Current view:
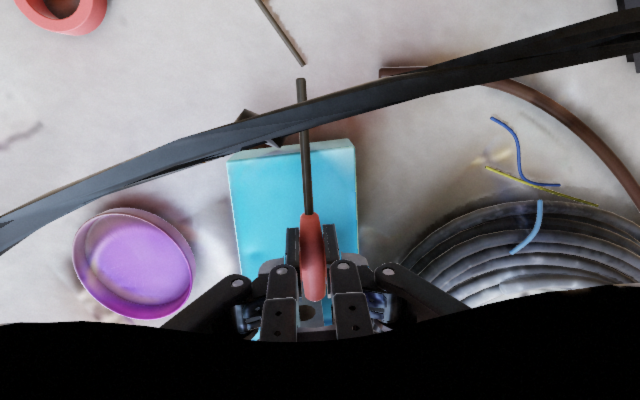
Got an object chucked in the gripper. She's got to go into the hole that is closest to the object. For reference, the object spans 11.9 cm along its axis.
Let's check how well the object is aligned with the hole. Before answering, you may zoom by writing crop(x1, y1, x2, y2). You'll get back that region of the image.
crop(240, 200, 390, 350)
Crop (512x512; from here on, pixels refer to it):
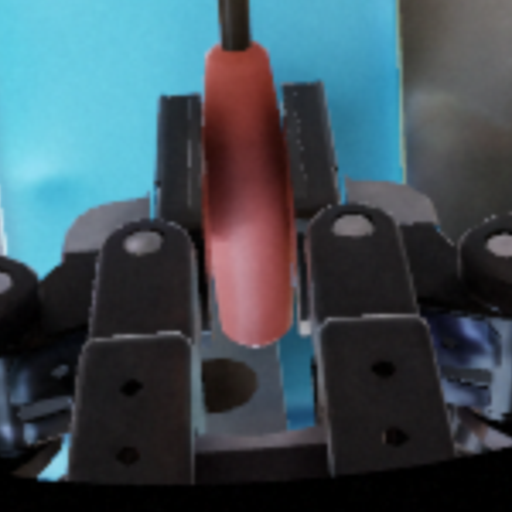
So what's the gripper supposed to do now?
Shift the object 7.9 mm to the left and 3.2 mm further from the camera. Then guide it straight in.
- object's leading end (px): [257, 332]
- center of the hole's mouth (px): [214, 385]
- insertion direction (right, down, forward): [0.06, 0.94, 0.32]
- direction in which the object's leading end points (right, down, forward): [0.06, 0.95, 0.31]
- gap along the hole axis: 11.9 mm
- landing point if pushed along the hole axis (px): [261, 392]
